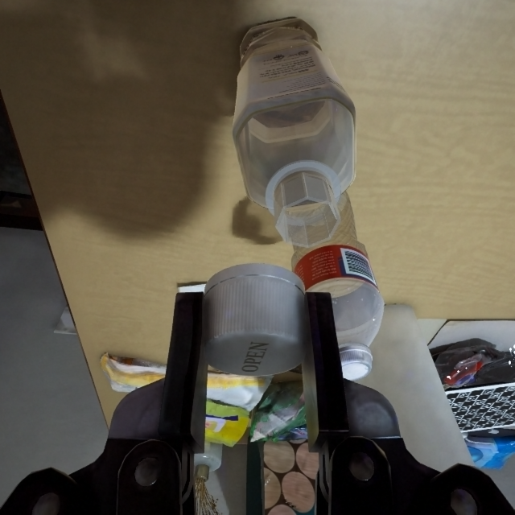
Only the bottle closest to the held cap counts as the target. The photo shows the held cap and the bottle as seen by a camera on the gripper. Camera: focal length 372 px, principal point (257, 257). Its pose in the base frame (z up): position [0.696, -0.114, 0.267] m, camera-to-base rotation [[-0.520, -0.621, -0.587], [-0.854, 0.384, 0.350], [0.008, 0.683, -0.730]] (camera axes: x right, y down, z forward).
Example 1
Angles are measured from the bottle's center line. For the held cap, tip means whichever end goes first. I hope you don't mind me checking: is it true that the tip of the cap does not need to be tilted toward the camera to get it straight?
Yes

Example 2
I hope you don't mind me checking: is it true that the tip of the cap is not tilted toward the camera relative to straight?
No

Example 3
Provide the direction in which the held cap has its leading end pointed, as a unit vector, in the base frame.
[0.13, -0.09, -0.99]

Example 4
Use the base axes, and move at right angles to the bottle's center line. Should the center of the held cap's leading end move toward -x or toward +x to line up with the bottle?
-x

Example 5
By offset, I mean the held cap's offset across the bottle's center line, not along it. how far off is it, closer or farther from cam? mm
closer, 6.0 mm

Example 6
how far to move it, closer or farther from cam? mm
farther, 6.0 mm

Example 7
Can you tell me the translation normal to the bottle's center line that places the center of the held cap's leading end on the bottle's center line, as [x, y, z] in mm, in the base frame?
[-14.1, -16.2, 0.0]

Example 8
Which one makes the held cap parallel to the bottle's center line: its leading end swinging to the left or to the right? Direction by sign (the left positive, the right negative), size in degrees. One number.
1

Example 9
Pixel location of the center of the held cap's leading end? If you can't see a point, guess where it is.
(254, 292)

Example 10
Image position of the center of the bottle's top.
(308, 223)

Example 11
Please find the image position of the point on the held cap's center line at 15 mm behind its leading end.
(254, 337)

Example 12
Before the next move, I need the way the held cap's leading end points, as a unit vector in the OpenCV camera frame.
[0.00, -0.79, 0.61]

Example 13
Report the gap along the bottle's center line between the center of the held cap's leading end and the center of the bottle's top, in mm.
39.4

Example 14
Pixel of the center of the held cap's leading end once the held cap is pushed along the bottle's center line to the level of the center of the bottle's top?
(254, 216)
